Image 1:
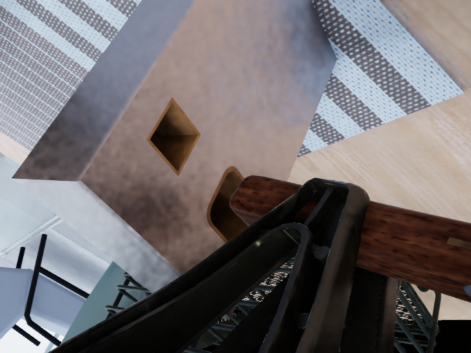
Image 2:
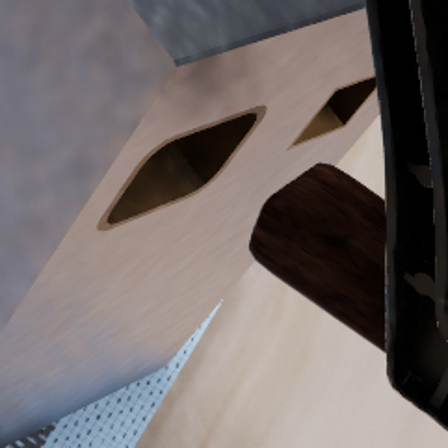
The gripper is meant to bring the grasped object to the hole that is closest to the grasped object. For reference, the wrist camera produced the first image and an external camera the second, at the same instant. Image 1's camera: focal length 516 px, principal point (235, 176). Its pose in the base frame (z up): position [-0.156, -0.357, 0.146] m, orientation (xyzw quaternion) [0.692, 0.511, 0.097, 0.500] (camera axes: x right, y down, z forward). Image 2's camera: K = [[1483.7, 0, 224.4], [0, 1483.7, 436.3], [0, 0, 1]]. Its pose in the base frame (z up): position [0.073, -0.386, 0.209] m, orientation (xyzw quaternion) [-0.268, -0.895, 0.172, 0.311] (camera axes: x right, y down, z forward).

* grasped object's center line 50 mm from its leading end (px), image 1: (423, 251)
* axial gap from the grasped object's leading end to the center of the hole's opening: 10 mm

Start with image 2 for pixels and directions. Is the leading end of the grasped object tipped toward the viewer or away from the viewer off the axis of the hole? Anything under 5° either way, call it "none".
none

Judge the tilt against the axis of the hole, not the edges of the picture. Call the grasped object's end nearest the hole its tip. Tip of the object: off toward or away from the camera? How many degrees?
Away, 4°

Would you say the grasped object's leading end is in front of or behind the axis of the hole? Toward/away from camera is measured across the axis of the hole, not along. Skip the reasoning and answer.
behind

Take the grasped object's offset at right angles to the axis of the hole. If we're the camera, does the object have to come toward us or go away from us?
toward us
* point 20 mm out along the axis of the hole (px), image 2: (277, 294)

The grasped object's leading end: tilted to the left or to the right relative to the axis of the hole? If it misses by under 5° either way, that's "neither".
left

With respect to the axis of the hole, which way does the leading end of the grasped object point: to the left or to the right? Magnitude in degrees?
left, 17°
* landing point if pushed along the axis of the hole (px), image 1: (219, 201)
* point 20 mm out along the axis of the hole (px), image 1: (298, 216)

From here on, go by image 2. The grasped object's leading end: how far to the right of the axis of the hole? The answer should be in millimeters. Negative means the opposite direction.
7

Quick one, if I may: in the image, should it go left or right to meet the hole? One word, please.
left
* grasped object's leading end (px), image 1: (250, 203)
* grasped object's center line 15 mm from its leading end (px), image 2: (375, 269)
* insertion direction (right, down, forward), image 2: [-0.59, -0.80, 0.14]
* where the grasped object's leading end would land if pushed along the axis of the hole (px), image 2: (233, 141)
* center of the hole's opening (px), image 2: (182, 168)
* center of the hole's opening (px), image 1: (236, 211)
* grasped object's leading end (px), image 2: (280, 203)
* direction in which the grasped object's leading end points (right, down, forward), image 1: [-0.61, -0.13, 0.78]
